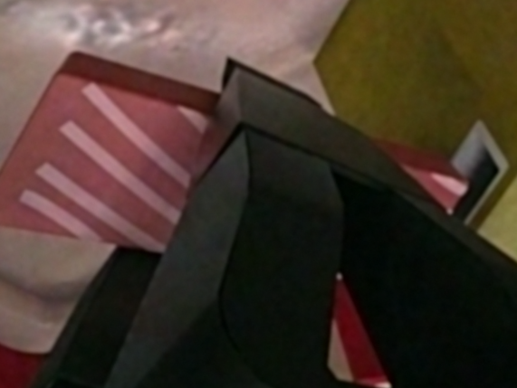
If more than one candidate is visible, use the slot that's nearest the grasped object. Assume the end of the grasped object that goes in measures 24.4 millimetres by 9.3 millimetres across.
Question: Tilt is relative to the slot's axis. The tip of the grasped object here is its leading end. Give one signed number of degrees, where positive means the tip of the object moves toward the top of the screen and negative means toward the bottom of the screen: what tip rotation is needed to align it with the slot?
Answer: 3

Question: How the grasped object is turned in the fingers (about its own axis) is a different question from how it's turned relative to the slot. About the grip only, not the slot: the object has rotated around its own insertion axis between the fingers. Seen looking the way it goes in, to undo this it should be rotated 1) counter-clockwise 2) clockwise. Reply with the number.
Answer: 2

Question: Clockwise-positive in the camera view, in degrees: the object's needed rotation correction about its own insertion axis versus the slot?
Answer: 9°

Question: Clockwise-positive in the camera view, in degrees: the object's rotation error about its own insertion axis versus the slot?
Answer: -9°

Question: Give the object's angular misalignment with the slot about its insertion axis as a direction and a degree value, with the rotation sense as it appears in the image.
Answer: anticlockwise 9 deg

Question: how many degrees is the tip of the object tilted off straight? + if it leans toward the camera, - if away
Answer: -8°

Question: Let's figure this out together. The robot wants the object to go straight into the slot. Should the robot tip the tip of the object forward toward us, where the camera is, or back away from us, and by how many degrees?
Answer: Forward toward us, 8 degrees.

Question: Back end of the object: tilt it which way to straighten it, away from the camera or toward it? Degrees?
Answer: Away from the camera, 8°

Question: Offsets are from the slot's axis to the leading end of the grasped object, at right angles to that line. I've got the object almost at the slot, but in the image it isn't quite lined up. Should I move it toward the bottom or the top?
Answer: top

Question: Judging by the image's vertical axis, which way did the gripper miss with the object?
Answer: Down
